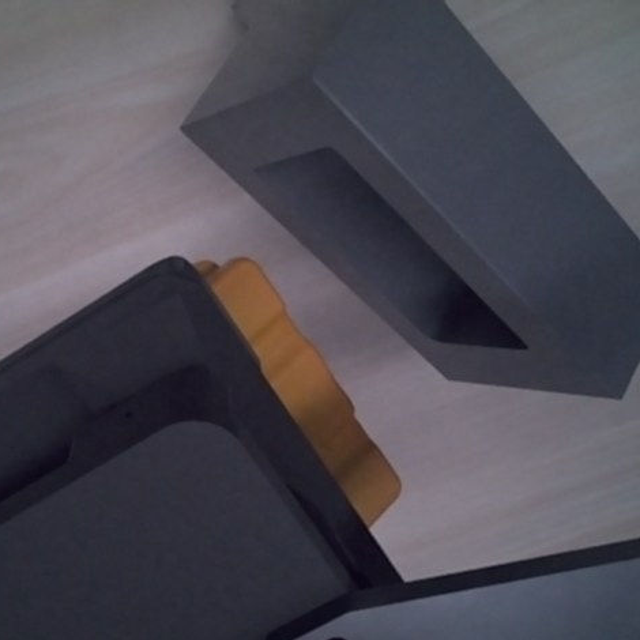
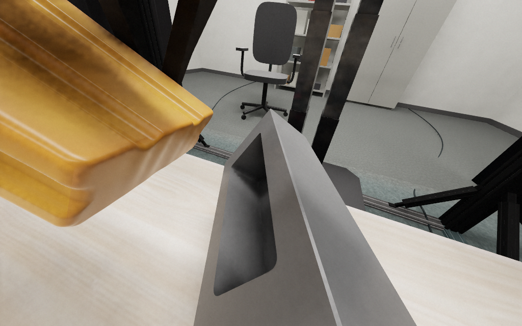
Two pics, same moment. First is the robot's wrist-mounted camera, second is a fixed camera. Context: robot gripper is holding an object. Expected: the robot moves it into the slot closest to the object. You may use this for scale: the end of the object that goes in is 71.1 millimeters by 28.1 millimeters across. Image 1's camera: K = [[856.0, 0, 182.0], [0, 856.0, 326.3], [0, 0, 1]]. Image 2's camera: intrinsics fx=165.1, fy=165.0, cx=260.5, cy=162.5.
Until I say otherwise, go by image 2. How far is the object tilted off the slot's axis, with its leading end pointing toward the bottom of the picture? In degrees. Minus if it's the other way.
8

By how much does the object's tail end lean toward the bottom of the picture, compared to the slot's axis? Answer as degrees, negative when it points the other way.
-8

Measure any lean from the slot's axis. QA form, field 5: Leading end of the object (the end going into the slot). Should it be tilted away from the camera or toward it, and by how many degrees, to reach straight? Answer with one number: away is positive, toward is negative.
14°

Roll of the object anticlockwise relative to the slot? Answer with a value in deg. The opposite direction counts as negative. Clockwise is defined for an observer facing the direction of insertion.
1

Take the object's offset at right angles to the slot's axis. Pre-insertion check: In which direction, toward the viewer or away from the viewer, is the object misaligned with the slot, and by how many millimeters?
Away from the viewer, 4.1 mm

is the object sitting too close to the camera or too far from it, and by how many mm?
too far from the camera, 4.1 mm

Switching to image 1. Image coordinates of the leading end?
(304, 370)

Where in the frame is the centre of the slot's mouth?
(390, 258)

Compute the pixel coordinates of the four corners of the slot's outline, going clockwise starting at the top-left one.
(248, 167), (332, 145), (532, 350), (434, 344)

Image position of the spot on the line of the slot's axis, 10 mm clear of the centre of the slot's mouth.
(371, 291)

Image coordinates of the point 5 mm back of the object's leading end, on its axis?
(289, 383)

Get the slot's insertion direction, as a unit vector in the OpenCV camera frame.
[0.53, -0.81, 0.25]

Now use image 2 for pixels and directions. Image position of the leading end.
(169, 153)

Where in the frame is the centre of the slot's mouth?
(243, 192)

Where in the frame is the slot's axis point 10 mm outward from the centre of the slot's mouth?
(225, 183)

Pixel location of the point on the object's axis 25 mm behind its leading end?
(113, 115)

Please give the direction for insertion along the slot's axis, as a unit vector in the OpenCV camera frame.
[0.77, 0.48, 0.41]

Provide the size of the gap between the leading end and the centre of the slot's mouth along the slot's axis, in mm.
36.3 mm

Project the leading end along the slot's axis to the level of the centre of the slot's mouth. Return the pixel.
(241, 189)

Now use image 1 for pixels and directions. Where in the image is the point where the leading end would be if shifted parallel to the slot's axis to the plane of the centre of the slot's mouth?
(376, 250)
